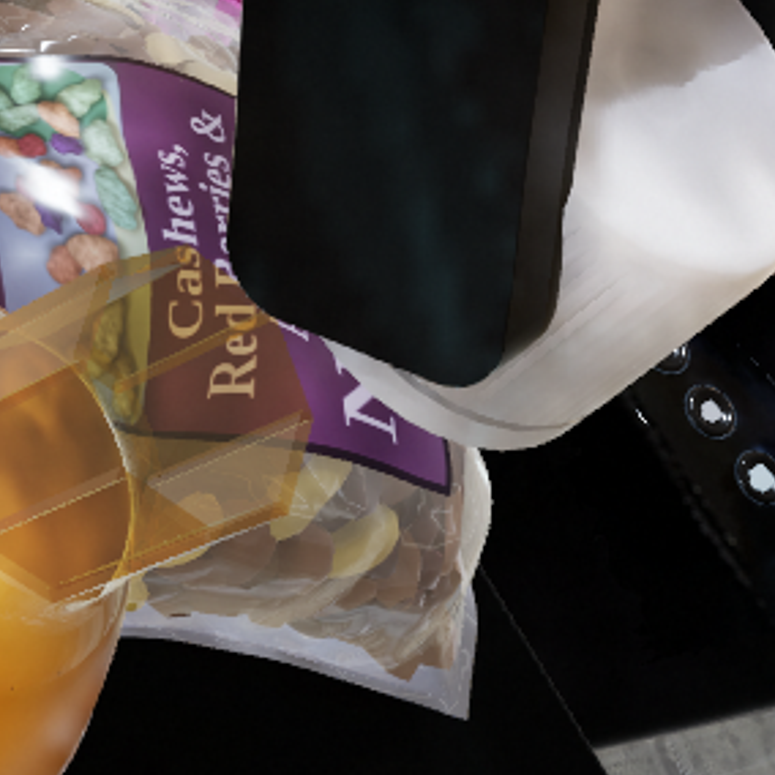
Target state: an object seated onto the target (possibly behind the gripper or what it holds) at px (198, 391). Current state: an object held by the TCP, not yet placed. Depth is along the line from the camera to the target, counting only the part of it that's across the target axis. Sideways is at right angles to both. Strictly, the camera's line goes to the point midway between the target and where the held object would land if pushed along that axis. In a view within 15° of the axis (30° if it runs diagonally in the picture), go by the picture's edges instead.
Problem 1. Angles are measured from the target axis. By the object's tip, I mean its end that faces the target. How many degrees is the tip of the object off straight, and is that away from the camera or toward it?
3.4°, away from the camera

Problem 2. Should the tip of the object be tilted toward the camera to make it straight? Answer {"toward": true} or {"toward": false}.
{"toward": true}

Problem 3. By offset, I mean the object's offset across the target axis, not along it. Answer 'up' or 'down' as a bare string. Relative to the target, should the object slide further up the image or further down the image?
down

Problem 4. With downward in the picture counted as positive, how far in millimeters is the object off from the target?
-0.8 mm

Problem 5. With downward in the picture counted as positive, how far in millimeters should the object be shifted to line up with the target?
+0.8 mm

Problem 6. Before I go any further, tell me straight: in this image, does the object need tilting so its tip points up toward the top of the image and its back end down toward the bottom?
Yes
